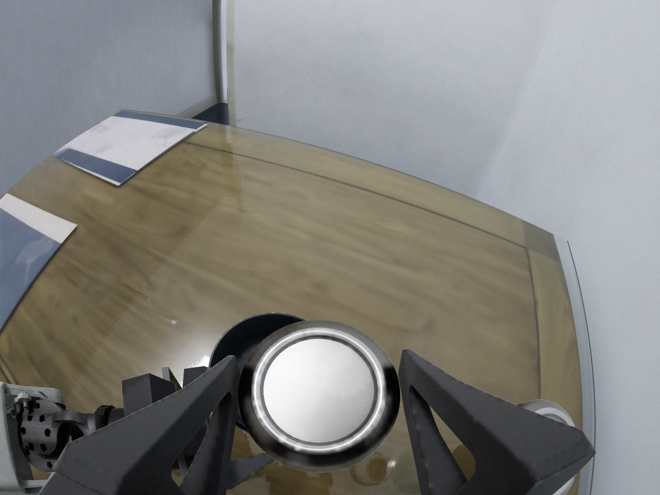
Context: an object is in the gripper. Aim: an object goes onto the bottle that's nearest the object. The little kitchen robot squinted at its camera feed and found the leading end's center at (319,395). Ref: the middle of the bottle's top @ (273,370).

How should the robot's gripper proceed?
Swing the object's tail end 5° right, pivoting on its leading end. Move the object 0.019 m left and 0.011 m up in the image. Then slide it straight on.

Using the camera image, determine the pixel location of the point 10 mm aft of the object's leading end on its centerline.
(318,389)

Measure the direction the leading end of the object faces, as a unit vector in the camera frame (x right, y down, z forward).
[-0.02, 0.65, 0.76]

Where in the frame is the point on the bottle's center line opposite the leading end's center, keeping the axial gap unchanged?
(272,366)

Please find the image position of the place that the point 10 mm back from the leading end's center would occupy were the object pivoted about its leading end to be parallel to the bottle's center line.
(321,389)

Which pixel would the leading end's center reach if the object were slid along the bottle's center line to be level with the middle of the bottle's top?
(318,398)
